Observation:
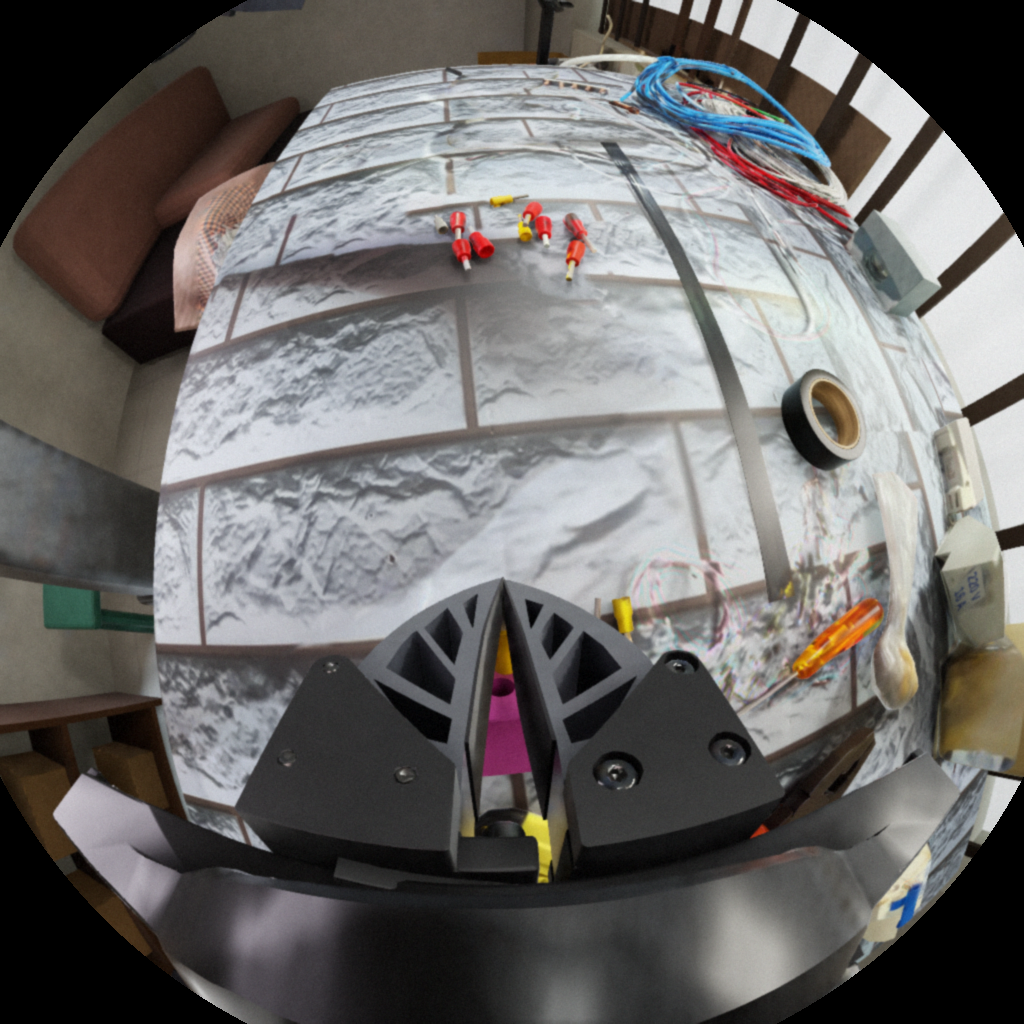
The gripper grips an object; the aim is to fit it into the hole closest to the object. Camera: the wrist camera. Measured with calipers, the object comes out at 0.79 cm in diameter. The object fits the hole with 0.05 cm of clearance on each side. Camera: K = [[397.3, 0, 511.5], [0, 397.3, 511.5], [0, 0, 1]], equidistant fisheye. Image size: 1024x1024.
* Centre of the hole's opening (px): [500, 687]
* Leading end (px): [505, 667]
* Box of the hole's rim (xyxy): [486, 678, 514, 696]
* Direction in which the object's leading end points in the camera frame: [0.04, 0.96, 0.29]
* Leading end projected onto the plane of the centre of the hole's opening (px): [505, 669]
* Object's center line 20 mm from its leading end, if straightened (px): [503, 617]
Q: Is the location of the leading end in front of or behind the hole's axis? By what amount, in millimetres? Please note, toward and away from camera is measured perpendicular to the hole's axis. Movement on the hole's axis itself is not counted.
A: Behind, 9 mm
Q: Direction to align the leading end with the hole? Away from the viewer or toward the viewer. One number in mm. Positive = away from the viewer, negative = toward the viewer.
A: -9
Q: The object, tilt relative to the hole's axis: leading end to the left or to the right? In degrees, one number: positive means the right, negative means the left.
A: 1
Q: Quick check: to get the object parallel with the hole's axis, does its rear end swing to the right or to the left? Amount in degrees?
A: Right, 1 degree
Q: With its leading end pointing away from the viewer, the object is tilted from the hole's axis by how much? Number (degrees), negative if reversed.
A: 0
